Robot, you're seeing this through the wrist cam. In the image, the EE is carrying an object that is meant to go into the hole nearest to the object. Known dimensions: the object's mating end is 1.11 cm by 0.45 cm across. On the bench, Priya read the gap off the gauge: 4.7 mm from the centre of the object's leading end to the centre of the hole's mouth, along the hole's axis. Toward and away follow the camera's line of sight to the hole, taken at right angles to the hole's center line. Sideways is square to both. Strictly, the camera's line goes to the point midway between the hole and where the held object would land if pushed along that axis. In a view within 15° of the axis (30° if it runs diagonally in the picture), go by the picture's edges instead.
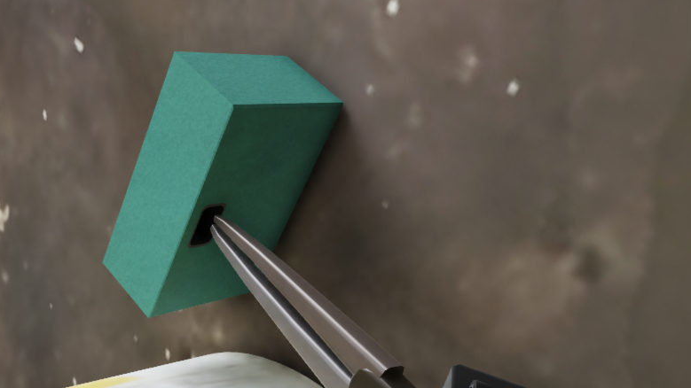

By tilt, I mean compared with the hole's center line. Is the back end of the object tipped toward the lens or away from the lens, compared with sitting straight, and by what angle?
Toward the lens, 11°
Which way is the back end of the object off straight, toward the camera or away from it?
Toward the camera, by 11°.
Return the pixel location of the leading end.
(214, 222)
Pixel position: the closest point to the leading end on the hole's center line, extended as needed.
(215, 234)
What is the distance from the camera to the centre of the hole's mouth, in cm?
26.0 cm
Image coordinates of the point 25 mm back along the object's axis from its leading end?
(258, 267)
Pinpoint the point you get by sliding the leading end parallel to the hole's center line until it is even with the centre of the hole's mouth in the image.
(206, 213)
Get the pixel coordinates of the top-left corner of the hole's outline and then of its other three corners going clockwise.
(204, 207), (225, 204), (209, 242), (188, 246)
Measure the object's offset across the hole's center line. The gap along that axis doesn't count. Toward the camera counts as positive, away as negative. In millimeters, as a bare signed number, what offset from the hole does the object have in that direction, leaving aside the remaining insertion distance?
5.4
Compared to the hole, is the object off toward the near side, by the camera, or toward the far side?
Toward the near side, 5.4 mm.
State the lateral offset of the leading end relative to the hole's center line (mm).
5.9
